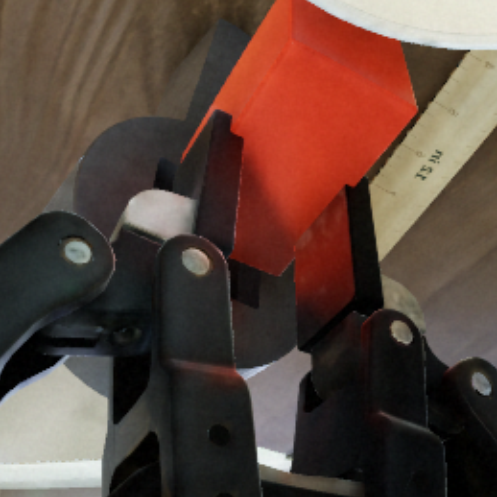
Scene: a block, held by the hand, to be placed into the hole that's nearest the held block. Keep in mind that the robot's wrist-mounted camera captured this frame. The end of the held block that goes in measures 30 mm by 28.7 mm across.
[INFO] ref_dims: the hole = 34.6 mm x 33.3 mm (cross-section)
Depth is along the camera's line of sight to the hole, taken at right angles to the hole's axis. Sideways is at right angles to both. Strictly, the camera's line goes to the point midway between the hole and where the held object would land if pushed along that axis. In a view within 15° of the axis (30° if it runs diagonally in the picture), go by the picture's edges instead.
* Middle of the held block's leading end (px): (228,214)
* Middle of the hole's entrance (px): (207,231)
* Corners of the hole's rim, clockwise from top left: (159,155), (264,211), (258,310), (138,256)
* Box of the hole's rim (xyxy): [138, 155, 264, 310]
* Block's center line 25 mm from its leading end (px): (279,146)
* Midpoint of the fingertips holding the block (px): (271,169)
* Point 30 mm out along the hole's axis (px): (279,167)
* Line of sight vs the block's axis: 51°
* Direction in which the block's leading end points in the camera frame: [-0.56, 0.61, 0.56]
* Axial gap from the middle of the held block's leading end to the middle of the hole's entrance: 0.9 cm
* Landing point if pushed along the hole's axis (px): (209,232)
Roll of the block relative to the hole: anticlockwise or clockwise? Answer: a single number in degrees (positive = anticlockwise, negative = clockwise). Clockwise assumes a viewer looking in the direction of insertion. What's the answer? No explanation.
-2
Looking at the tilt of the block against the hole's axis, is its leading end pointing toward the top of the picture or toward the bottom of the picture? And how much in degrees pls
8° down
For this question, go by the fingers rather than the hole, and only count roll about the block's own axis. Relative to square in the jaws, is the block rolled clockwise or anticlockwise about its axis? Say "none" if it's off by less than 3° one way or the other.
none
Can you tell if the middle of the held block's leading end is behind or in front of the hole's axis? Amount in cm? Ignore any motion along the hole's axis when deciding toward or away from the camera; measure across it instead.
0.0 cm
